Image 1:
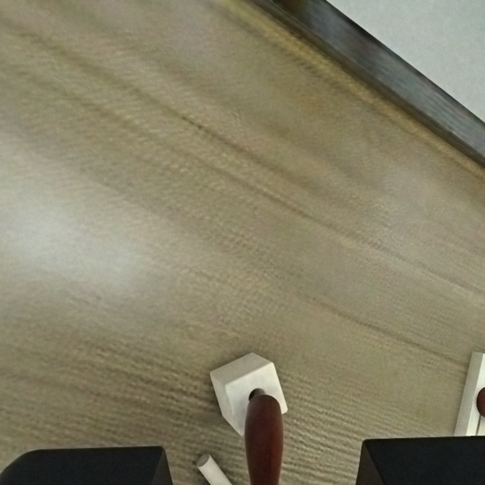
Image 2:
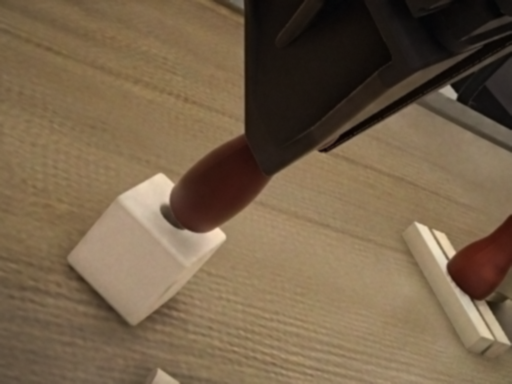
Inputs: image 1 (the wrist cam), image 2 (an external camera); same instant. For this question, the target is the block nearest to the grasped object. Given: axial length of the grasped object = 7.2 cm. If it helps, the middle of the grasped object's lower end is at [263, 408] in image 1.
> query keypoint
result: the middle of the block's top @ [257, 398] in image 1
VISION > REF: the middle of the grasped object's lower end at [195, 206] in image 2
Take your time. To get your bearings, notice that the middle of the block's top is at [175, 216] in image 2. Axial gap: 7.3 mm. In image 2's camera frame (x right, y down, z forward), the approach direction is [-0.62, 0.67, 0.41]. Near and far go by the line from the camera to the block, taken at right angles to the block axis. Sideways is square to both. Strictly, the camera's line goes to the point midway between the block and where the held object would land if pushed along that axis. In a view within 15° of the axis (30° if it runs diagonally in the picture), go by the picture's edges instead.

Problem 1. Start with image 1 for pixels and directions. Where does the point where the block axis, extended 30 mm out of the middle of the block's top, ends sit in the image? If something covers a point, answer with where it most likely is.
[285, 419]
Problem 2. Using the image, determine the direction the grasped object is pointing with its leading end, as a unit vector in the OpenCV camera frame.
[0.03, -0.20, 0.98]
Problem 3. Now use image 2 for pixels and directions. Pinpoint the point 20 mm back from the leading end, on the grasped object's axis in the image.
[227, 180]
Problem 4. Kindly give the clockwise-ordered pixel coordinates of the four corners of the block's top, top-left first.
[117, 194], [162, 170], [229, 236], [190, 267]
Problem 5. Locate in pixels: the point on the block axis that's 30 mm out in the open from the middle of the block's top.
[237, 145]
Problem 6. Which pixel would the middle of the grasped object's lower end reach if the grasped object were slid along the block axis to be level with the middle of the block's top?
[180, 222]
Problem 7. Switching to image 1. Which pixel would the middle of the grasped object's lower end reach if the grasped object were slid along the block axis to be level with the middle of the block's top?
[257, 403]
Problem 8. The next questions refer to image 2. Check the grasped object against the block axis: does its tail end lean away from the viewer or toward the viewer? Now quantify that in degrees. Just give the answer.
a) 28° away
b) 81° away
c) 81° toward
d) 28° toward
d
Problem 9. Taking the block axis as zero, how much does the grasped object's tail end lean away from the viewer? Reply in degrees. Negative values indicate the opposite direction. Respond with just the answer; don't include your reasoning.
-28
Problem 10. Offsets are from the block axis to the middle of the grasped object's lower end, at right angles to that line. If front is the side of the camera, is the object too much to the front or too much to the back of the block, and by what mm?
Too much to the front, 1.2 mm.
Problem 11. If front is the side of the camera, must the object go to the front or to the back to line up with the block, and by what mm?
To the back, 1.2 mm.
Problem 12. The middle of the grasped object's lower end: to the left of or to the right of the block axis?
right
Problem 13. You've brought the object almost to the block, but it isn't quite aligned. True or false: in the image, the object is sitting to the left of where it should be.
False
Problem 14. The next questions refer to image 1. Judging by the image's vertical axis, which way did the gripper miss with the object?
Down
